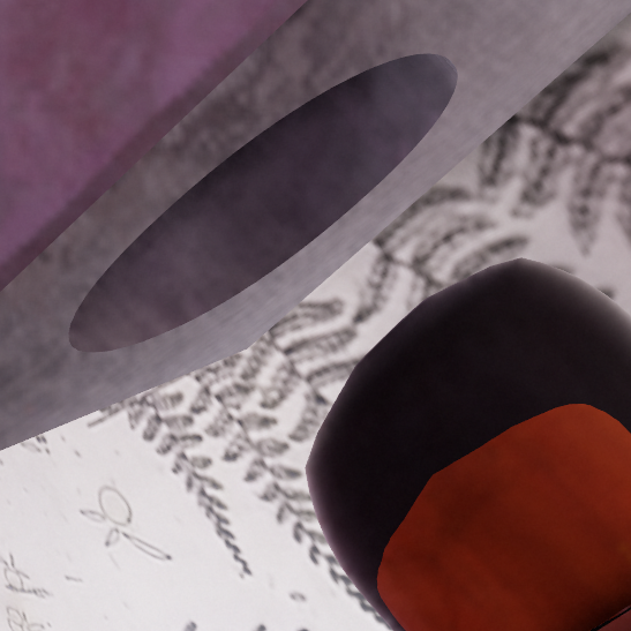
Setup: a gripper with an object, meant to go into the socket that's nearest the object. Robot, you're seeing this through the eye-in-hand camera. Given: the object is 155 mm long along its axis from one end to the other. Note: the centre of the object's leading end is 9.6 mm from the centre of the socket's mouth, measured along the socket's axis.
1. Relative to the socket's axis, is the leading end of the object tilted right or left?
Left
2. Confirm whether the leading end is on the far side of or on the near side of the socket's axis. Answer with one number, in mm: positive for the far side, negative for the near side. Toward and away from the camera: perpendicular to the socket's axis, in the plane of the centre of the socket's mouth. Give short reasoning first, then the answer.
Leading end at (391, 332), socket at (284, 207)
Gap along the axis ≈ 9.6 mm
Pushed straight in, it lands at (291, 210)
Its miss has a component of 6.8 px to the far side
Scale that way ≈ 4.04 px/mm
Offset = 6.8 / 4.04 = 1.7 mm
Answer: 1.7
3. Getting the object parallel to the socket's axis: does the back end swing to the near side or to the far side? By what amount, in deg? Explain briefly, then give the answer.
If it were straight, the object would be seen about 87° from end-on
It's seen about 87° from end-on
Its back end leans 87 - 87 = 0°
Answer: 0°
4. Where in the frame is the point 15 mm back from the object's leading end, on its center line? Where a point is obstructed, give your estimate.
(566, 511)
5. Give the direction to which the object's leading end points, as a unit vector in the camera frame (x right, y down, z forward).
[-0.70, -0.71, 0.01]
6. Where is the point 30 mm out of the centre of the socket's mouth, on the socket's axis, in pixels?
(613, 606)
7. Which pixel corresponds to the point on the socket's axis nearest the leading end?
(388, 333)
